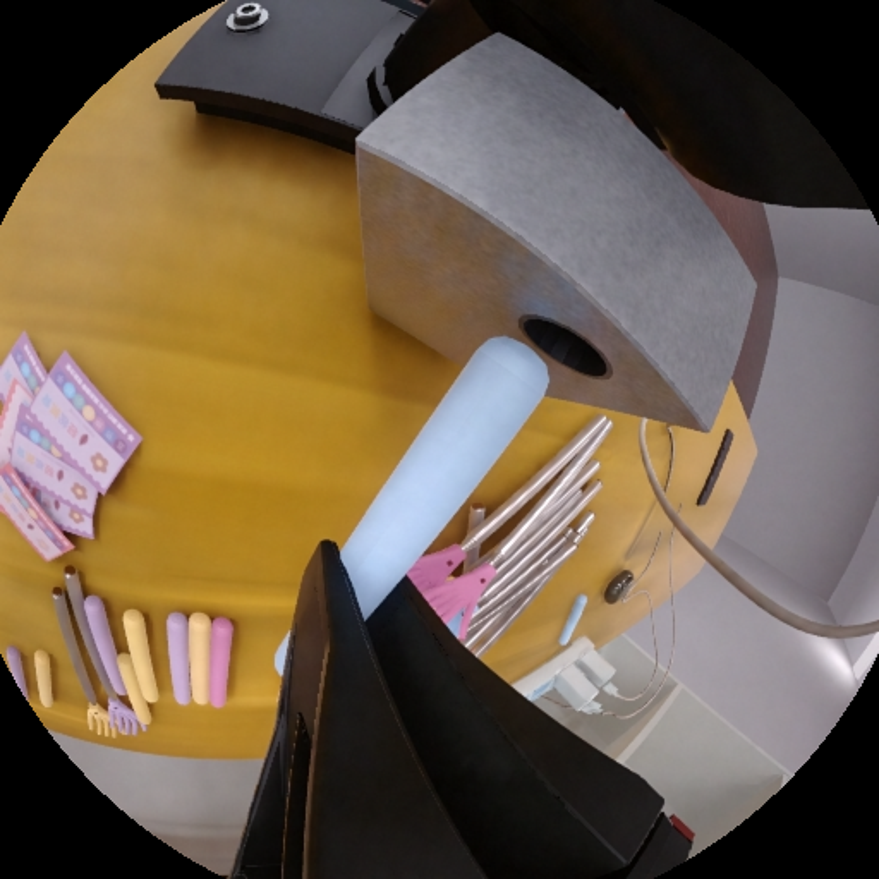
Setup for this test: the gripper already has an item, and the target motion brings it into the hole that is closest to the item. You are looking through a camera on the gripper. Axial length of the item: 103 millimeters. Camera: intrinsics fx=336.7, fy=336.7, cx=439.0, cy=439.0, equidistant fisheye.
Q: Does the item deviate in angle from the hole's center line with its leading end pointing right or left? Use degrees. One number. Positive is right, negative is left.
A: 5
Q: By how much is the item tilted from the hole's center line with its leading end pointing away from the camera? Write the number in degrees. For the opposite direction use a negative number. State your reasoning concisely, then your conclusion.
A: If it were straight, the item would be seen about 73° from end-on
It's seen about 82° from end-on
Its tail end leans 82 - 73 = 9° away from the camera, so its leading end points toward the camera
Answer: -9
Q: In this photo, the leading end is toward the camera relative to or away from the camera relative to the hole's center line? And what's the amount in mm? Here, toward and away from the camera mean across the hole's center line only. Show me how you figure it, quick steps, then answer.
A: Leading end at (528,347), hole at (564,348)
Gap along the axis ≈ 3.6 mm
Pushed straight in, it lands at (538,330)
Its miss has a component of 2.2 px toward the camera
Scale that way ≈ 1.97 px/mm
Offset = 2.2 / 1.97 = 1.1 mm
Answer: toward, 1.1 mm
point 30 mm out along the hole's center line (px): (472,500)
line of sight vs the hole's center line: 70°
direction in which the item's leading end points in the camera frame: [0.56, -0.79, -0.24]
